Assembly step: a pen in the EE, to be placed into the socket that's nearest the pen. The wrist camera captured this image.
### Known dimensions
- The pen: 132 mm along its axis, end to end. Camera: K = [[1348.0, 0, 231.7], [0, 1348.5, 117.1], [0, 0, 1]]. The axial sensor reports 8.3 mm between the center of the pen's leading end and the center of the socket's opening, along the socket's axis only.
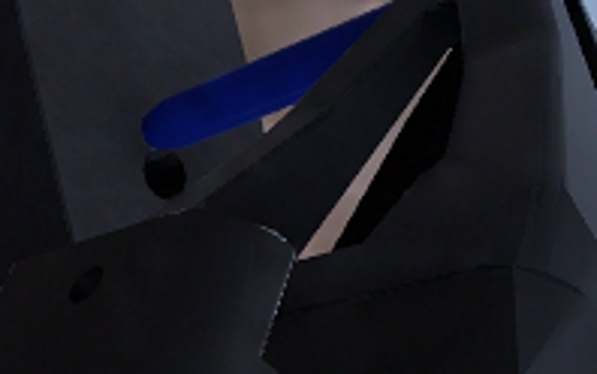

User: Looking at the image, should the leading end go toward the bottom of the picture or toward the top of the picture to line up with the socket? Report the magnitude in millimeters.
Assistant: down, 6.6 mm
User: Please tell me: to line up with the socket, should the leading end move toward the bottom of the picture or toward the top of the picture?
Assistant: down
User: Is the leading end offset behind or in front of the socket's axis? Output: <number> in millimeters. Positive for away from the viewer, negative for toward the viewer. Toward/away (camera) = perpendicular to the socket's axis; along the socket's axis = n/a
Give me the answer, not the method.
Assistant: -6.3
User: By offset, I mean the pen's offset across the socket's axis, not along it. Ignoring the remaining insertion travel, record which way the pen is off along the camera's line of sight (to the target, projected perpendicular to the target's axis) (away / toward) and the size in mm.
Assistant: Toward, 6.3 mm
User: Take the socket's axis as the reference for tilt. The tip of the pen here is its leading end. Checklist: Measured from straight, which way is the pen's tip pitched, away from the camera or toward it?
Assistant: The tip is pitched 7° toward the camera.
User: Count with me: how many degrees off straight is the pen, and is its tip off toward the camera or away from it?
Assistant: 7 degrees, toward the camera.
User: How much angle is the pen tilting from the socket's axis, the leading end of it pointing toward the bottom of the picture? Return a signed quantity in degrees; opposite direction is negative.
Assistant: 0
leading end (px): (155, 131)
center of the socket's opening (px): (164, 173)
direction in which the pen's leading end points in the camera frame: [-0.74, 0.30, 0.60]
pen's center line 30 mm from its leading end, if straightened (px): (294, 74)
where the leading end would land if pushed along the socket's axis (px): (122, 145)
